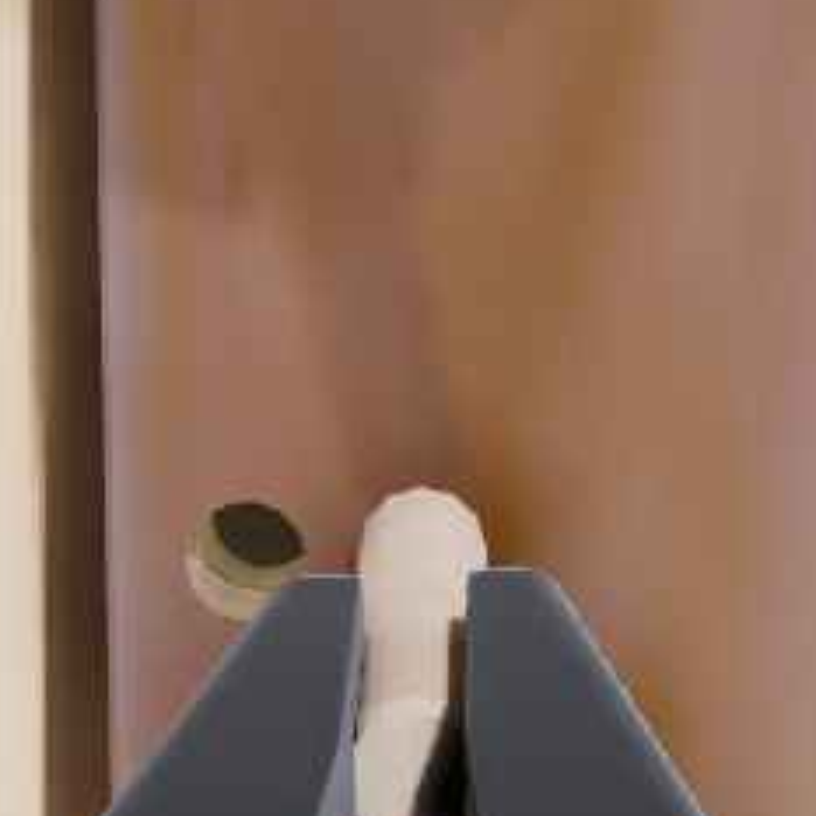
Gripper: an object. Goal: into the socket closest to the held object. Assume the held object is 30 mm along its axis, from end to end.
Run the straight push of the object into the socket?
Not yet. Tilt the object's tail end 5 degrees up in the image, pivoting on its leading end. Move the object 8.1 mm left and 1.2 mm down in the image. Then slide it straight in.
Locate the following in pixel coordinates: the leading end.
[422, 545]
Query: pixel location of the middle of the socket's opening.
[245, 561]
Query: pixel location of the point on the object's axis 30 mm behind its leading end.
[412, 779]
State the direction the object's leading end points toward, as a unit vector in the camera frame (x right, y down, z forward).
[-0.05, -0.10, 0.99]
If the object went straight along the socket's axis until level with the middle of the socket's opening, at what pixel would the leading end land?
[424, 534]
